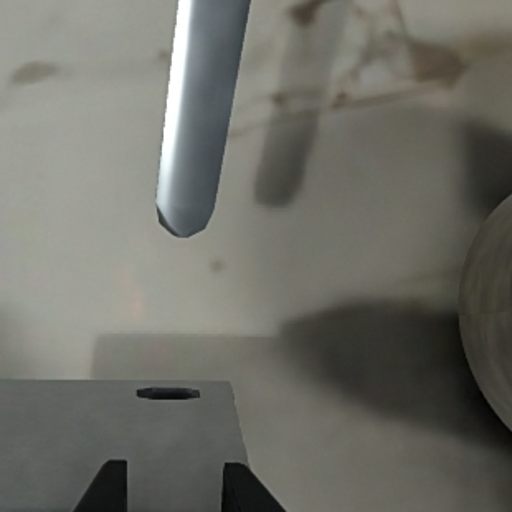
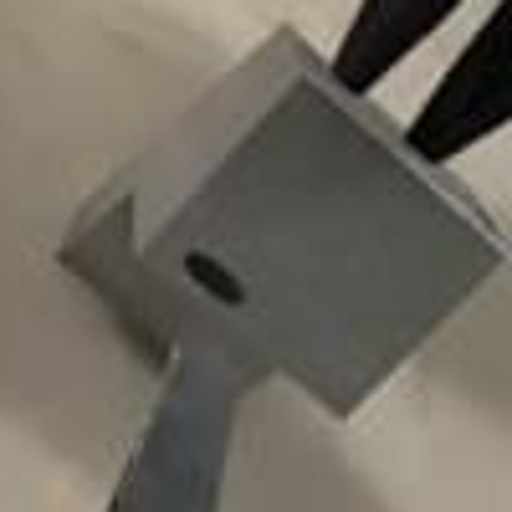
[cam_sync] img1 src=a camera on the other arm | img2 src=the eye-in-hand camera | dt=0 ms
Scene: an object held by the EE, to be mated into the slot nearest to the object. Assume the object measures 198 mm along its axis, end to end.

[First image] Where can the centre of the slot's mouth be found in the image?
(167, 393)
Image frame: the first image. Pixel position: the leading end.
(180, 235)
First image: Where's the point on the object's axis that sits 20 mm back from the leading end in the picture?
(195, 131)
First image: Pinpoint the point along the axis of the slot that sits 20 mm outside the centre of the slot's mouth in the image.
(168, 299)
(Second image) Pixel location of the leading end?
(210, 355)
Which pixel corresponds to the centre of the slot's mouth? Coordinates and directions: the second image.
(215, 279)
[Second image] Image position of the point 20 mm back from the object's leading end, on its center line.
(194, 411)
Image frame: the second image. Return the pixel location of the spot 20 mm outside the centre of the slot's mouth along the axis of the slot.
(221, 325)
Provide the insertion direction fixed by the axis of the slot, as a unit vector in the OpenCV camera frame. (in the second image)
[0.06, -0.44, 0.90]
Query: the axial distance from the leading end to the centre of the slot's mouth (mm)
32.6
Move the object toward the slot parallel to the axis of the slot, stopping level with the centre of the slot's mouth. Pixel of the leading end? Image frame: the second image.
(200, 276)
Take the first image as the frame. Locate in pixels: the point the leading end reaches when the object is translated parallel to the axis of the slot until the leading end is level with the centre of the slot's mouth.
(178, 390)
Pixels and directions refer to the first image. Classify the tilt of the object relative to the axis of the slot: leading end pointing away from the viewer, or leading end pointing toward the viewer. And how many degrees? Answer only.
5.5 deg toward
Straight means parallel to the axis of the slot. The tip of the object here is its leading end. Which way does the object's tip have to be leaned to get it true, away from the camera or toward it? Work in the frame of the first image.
Away
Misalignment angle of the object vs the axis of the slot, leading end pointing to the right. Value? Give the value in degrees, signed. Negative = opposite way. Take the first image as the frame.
-7.5
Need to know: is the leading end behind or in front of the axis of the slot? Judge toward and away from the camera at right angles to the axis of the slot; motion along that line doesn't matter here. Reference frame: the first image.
behind
